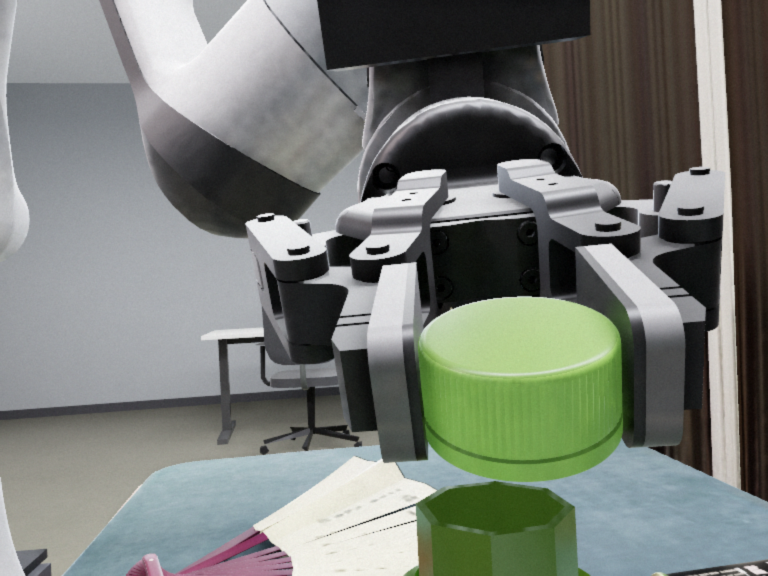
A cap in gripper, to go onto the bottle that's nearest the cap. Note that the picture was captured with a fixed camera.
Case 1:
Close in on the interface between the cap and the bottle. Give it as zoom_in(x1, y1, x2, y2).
zoom_in(240, 186, 630, 576)
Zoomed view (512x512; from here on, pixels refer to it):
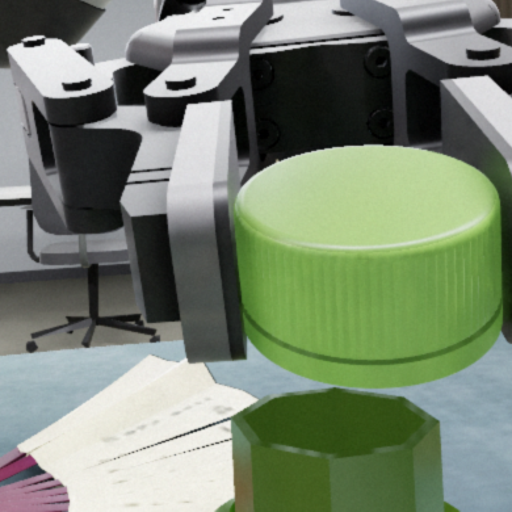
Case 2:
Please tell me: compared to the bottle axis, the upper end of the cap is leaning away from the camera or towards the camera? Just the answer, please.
Towards
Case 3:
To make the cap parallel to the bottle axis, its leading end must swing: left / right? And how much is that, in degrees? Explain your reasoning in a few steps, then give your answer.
Leading end at [367, 309]
10 mm back along its center line: [363, 234]
If it were straight, that would be at [363, 226]
The difference has a component of 0.6 px left
At about 8.66 px/mm, that's 0.6 / 8.66 = 0.1 mm
Its upper end leans asin(0.1 / 10) = 1° that way, so its leading end points right
So: Left, 1 degree
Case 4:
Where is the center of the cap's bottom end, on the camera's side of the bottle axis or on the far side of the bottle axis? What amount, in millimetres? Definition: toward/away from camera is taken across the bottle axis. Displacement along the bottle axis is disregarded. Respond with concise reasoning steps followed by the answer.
Leading end at [367, 309], bottle at [332, 418]
Gap along the axis ≈ 13.3 mm
Pushed straight on, it lands at [373, 420]
Its miss has a component of 1.3 px towards the camera
Scale that way ≈ 2.88 px/mm
Offset = 1.3 / 2.88 = 0.5 mm
So: Camera's side, 0.5 mm
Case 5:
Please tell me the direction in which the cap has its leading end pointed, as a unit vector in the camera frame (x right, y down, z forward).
[0.12, 0.94, 0.33]
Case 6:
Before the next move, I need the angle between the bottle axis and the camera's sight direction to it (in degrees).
71 degrees
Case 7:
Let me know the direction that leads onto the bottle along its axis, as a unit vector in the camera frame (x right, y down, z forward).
[0.05, 1.00, -0.01]
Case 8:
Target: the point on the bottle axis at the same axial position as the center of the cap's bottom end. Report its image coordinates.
[326, 309]
